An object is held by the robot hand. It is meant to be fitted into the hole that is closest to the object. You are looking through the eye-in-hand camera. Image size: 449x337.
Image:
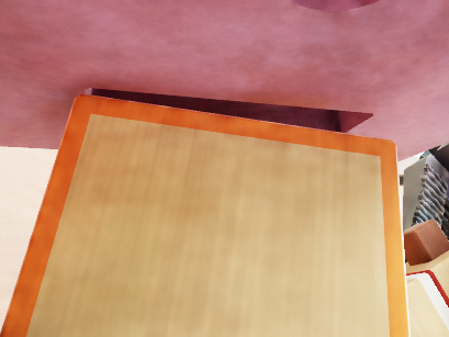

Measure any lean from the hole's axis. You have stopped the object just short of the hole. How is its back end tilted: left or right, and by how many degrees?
Left, 7°

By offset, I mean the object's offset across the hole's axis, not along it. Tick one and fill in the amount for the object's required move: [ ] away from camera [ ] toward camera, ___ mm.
Away from camera, 8.2 mm

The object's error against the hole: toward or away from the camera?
Toward

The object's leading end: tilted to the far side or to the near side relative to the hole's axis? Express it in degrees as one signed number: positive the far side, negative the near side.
1

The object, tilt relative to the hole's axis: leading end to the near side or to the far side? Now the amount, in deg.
far side, 1 degree

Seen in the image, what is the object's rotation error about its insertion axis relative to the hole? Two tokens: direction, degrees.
anticlockwise 9

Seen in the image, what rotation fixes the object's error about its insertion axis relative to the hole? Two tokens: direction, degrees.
clockwise 9

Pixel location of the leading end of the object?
x=235, y=128

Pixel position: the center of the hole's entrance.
x=233, y=115

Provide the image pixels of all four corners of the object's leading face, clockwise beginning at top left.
x=75, y=90, x=398, y=139, x=366, y=159, x=91, y=119

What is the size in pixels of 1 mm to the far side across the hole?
1.5

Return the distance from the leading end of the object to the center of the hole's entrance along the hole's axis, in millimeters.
5.9 mm

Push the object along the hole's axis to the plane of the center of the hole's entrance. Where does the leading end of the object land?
x=235, y=102

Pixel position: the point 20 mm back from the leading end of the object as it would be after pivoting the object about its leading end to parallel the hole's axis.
x=238, y=229
